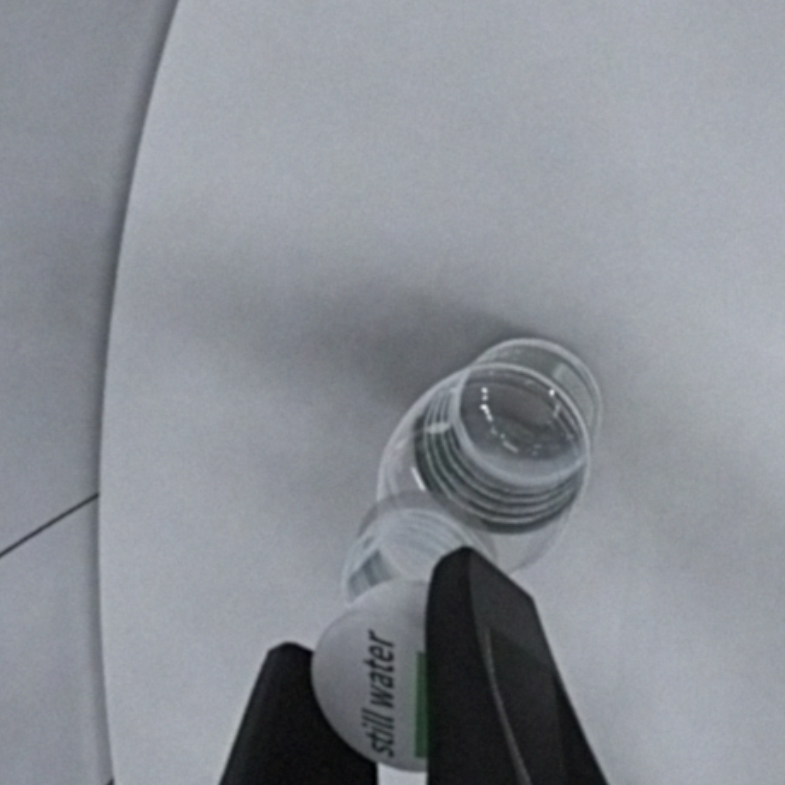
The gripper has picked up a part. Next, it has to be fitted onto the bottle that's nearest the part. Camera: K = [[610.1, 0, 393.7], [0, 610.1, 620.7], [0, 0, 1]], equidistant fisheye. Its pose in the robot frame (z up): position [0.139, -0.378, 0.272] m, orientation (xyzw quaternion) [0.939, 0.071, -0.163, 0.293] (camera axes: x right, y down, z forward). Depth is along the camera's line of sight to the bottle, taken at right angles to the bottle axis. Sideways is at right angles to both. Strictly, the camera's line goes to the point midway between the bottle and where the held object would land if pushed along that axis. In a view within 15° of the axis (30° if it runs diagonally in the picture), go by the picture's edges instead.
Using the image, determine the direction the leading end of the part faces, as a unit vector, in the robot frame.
[0.09, -0.09, -0.99]

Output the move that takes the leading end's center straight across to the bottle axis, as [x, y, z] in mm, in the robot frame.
[-9.8, 1.7, 0.0]

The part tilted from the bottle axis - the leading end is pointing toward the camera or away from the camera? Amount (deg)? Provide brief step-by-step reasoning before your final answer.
If it were straight, the part would be seen about 41° from end-on
It's seen about 38° from end-on
Its rear end leans 41 - 38 = 3° toward the camera, so its leading end points away from the camera
=> away, 3°

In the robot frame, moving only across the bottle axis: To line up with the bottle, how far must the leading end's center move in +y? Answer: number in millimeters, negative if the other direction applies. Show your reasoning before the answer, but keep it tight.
Move right ≈ -9.8 mm, along [0.93, -0.38, 0.00]
Move away from the camera ≈ 2.1 mm, along [-0.38, -0.93, 0.00]
y: -9.8 × -0.38 + 2.1 × -0.93 = 1.8 mm
=> 1.8

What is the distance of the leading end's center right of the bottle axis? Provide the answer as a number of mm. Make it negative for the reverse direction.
9.8

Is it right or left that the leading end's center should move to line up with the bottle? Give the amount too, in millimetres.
left, 9.8 mm

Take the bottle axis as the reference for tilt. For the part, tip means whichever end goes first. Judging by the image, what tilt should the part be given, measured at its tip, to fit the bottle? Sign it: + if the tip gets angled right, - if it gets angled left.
-7°

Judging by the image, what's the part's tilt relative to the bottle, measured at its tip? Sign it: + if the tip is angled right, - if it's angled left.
7°
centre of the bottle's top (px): (397, 601)
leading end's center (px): (421, 662)
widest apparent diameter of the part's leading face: 180 px
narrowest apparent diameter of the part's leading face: 142 px
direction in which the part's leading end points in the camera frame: [0.43, -0.42, 0.80]

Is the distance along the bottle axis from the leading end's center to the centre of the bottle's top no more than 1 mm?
no
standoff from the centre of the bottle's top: 14.1 mm
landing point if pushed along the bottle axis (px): (444, 620)
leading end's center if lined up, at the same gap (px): (369, 641)
